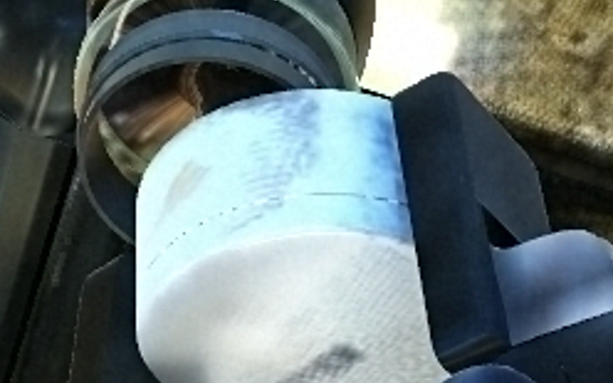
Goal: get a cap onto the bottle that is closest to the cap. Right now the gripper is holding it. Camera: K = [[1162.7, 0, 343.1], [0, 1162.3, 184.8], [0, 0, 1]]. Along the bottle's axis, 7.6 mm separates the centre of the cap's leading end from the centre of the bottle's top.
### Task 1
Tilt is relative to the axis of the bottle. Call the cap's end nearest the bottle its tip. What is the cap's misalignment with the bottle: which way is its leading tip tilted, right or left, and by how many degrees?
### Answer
Left, 5 degrees
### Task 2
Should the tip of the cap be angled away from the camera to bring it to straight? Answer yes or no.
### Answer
yes
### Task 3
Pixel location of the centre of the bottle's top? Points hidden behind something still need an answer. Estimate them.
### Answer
(209, 169)
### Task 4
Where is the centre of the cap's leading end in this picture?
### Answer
(307, 209)
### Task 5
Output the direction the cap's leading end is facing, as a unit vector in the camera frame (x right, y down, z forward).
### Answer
[-0.08, -0.75, 0.66]
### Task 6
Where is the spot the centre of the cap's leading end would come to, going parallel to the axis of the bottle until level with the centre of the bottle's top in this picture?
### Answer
(308, 172)
